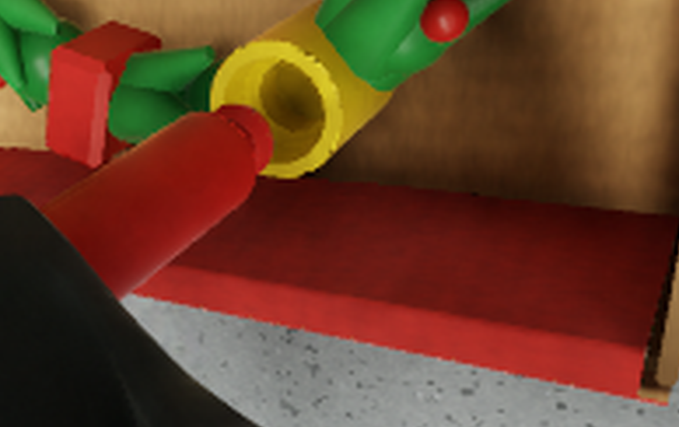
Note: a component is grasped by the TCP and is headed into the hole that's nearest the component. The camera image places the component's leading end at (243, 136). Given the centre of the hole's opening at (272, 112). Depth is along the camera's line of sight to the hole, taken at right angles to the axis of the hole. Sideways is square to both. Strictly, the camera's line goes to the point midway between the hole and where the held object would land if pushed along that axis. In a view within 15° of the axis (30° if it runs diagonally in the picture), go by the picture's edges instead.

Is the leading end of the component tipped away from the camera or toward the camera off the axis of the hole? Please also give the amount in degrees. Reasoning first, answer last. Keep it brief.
If it were straight, the component would be seen about 34° from end-on
It's seen about 38° from end-on
Its rear end leans 38 - 34 = 4° away from the camera, so its leading end points toward the camera
Answer: toward, 4 degrees

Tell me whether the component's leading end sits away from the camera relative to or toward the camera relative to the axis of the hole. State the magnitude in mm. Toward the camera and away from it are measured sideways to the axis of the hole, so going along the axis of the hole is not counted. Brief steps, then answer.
Leading end at (243, 136), hole at (272, 112)
Gap along the axis ≈ 11.5 mm
Pushed straight in, it lands at (275, 112)
Its miss has a component of 2.3 px toward the camera
Scale that way ≈ 5.26 px/mm
Offset = 2.3 / 5.26 = 0.4 mm
Answer: toward, 0.4 mm

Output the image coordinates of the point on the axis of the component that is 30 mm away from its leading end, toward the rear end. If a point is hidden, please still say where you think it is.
(133, 216)

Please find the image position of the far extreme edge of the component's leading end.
(219, 155)
